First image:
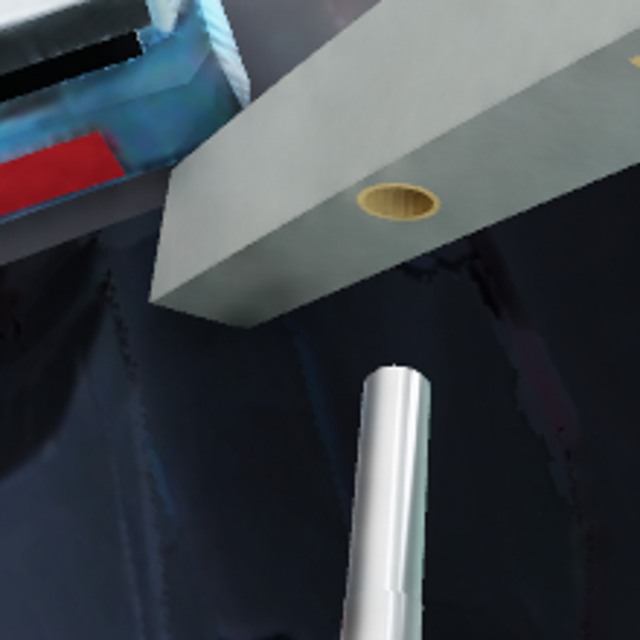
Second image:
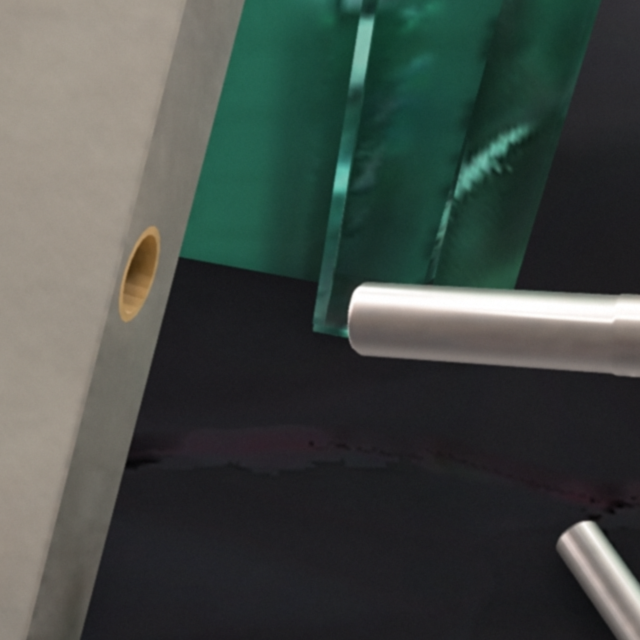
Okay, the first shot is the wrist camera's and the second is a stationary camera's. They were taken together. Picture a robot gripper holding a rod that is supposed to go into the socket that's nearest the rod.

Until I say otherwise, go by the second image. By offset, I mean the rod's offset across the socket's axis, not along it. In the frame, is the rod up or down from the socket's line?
It's up from the line in the frame.
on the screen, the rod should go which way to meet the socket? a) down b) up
a
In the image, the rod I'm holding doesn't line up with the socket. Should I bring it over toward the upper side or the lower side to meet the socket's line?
lower
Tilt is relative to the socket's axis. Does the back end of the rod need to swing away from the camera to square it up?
Yes
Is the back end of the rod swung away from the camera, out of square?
No
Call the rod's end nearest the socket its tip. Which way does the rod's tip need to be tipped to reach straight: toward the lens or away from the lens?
Toward the lens, by 12.6°.
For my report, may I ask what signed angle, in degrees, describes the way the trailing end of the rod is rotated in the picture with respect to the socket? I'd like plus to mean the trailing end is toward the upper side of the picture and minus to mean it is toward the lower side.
+12.4°
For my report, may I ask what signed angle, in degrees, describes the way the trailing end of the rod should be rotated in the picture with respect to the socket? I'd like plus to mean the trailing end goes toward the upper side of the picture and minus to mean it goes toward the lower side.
-12.4°
